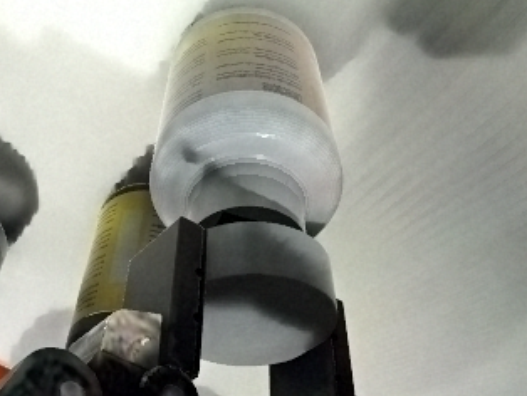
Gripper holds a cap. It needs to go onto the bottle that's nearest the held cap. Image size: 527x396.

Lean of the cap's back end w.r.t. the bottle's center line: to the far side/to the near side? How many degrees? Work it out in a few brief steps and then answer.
Leading end at (249, 276)
10 mm back along its center line: (249, 310)
If it were straight, that would be at (249, 308)
The difference has a component of 1.7 px to the far side
At about 2.63 px/mm, that's 1.7 / 2.63 = 0.6 mm
Its back end leans asin(0.6 / 10) = 3° that way, so its leading end points to the near side
Final answer: 3° to the far side
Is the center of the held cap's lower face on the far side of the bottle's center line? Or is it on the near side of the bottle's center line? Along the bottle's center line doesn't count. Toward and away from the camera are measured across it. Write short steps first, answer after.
Leading end at (249, 276), bottle at (247, 249)
Gap along the axis ≈ 12.1 mm
Pushed straight on, it lands at (248, 240)
Its miss has a component of 9.2 px to the near side
Scale that way ≈ 2.68 px/mm
Offset = 9.2 / 2.68 = 3.4 mm
Final answer: Near side
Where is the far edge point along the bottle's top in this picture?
(247, 287)
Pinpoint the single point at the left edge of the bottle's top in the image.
(186, 250)
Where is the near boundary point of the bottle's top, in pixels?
(246, 205)
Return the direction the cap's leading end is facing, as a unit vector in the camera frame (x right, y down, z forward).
[0.03, -0.53, 0.85]
